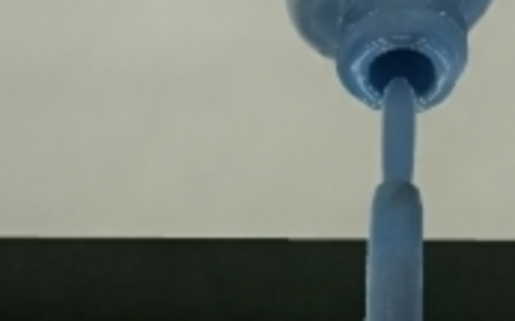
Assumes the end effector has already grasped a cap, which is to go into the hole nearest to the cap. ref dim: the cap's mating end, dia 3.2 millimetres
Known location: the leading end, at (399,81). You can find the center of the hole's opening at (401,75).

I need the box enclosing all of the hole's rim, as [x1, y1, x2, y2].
[369, 50, 434, 99]

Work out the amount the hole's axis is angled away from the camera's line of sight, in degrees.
42°

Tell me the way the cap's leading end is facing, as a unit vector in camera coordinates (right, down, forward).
[0.01, -0.82, 0.57]

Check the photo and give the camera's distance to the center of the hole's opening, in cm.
17.7 cm

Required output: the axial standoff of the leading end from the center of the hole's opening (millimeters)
1 mm

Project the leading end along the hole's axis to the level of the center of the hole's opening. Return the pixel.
(399,73)

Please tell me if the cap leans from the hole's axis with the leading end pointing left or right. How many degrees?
Right, 1°

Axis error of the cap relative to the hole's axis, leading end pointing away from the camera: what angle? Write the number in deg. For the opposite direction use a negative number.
-7

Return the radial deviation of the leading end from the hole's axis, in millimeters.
0 mm
